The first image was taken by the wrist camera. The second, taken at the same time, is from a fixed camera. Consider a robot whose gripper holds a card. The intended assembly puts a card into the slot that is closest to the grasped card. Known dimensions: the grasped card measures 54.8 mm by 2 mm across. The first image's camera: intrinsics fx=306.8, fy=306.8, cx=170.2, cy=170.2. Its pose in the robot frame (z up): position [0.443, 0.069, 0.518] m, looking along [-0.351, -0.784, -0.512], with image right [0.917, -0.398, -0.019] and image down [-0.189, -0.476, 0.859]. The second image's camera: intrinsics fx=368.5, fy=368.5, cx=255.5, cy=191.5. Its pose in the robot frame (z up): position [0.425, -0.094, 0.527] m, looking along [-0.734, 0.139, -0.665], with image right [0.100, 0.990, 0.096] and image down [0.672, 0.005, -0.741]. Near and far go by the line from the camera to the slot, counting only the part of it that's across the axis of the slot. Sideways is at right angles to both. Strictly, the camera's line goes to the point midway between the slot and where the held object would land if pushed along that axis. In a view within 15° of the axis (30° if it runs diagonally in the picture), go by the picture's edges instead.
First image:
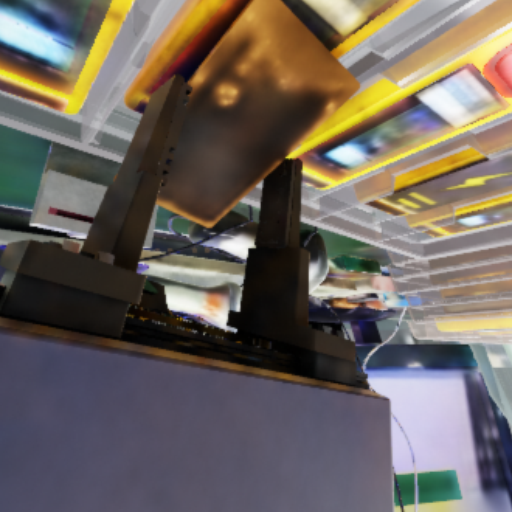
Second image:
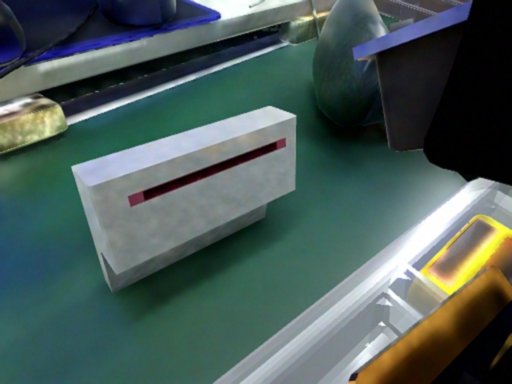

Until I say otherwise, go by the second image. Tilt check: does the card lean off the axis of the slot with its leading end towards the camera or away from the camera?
Towards
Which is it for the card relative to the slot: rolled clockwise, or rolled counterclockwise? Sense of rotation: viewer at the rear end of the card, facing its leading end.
Clockwise
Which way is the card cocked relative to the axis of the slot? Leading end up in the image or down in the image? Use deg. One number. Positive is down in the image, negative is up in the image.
-28
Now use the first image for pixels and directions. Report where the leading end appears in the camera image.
(164,206)
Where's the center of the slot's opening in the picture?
(98,221)
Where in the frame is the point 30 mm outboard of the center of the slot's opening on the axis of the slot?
(117,218)
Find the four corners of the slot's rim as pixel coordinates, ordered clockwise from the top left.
(57,209), (136,228), (135,233), (55,214)
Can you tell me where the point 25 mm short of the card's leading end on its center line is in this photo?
(200,168)
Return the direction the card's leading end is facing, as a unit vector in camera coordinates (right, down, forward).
[-0.60, 0.69, 0.42]
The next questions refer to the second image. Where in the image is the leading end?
(433,310)
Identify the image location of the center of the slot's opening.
(217,168)
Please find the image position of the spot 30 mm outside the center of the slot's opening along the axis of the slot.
(271,202)
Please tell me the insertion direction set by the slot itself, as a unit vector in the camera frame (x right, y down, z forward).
[-0.62, -0.39, 0.68]
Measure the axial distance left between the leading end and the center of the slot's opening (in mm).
82.5 mm
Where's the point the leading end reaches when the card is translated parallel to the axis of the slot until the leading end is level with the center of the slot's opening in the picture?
(217,170)
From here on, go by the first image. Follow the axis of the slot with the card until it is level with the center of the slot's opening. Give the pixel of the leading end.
(99,220)
